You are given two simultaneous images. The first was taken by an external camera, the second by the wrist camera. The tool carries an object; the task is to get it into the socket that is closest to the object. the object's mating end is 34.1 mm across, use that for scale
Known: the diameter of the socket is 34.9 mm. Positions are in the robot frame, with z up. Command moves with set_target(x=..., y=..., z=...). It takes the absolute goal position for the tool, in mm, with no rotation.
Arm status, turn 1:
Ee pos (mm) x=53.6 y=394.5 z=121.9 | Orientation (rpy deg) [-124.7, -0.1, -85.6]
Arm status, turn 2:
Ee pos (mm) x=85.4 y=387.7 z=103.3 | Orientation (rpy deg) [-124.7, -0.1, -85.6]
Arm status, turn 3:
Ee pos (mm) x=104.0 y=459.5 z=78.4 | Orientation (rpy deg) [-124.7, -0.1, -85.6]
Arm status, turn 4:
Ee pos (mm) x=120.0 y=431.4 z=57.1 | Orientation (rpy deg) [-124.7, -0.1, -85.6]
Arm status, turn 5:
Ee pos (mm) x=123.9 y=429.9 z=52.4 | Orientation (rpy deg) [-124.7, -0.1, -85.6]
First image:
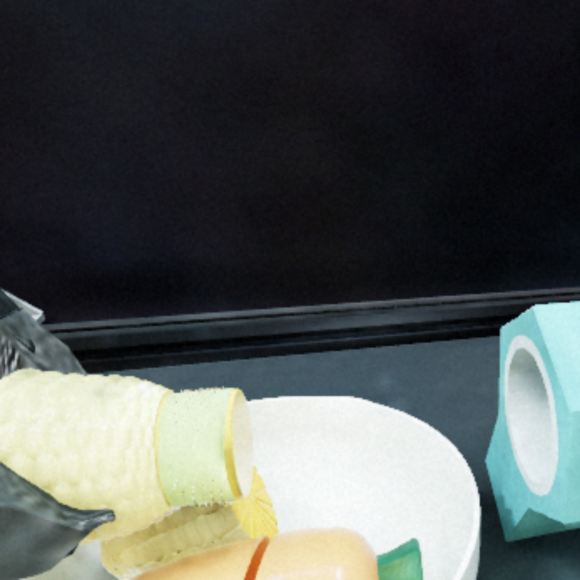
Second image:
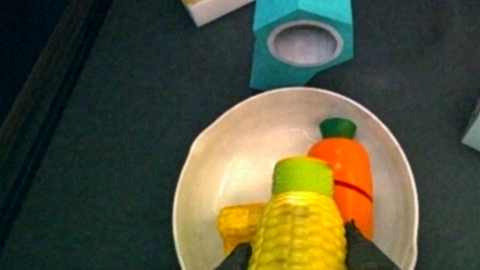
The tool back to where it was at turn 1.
set_target(x=53.6, y=394.5, z=121.9)
